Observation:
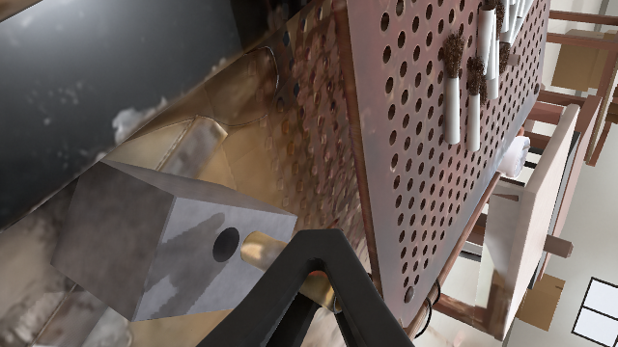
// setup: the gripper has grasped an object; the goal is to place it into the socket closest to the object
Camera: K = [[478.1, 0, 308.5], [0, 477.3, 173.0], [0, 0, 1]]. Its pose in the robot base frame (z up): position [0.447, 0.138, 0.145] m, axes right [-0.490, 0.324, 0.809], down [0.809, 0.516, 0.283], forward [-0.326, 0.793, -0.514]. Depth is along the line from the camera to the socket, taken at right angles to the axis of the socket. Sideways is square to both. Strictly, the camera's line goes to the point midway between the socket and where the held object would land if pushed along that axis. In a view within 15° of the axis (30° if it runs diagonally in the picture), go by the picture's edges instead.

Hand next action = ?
Shift the object 3.3 mm down in the image and 1.6 mm towards the camera. Then guide it straight in.
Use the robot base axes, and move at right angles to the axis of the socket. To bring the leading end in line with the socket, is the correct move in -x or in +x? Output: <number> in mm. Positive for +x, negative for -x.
3.5
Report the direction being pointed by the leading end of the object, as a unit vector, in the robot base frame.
[-0.01, -0.01, -1.00]
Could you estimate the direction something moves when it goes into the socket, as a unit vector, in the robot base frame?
[0.00, 0.00, -1.00]
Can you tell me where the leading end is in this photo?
x=250, y=245
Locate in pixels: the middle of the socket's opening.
x=226, y=244
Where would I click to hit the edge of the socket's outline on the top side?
x=235, y=227
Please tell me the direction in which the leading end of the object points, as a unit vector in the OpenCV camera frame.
[-0.81, -0.30, 0.51]
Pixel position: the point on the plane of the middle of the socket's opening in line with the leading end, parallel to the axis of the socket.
x=233, y=237
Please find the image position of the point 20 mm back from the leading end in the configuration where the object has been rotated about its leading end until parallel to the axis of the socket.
x=297, y=268
